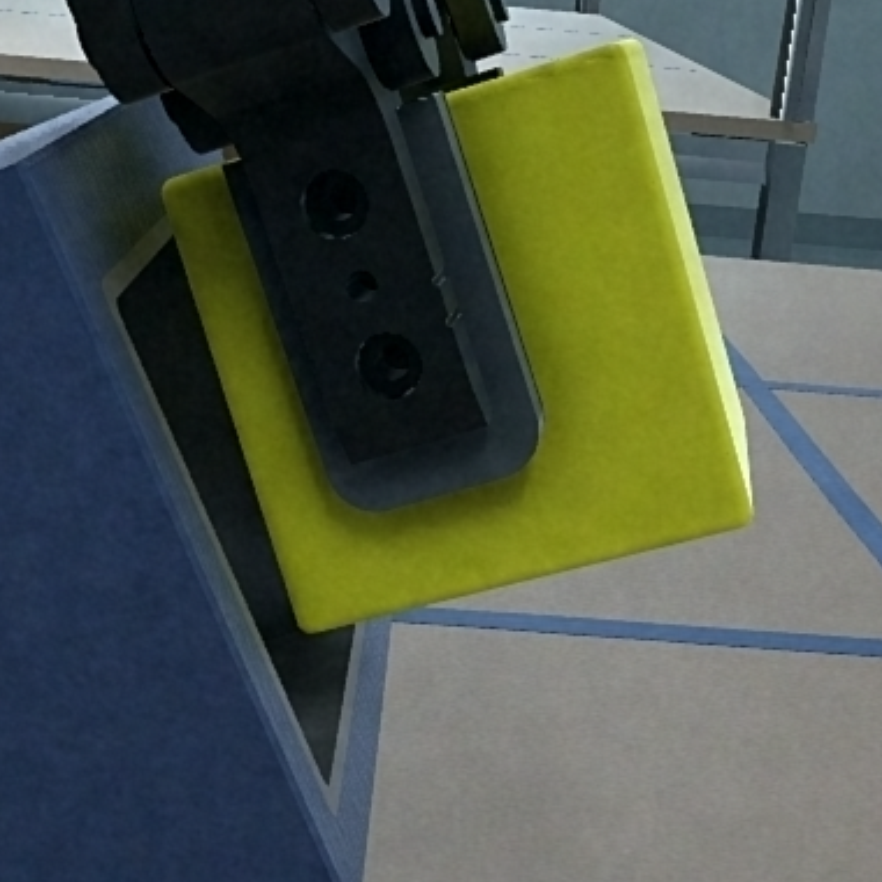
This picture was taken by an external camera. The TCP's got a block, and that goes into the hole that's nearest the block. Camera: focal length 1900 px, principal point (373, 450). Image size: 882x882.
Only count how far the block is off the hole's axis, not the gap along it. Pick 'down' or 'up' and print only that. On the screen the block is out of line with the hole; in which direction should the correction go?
down
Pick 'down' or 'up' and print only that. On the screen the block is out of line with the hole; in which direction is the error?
up
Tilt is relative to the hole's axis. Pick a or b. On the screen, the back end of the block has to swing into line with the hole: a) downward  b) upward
b
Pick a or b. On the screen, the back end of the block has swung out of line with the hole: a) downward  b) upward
a
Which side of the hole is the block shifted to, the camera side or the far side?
The far side, 4.0 mm.
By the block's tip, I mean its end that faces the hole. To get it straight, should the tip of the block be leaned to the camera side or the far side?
Lean it 5° to the camera side.
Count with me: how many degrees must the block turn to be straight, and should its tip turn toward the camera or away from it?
5 degrees, toward the camera.
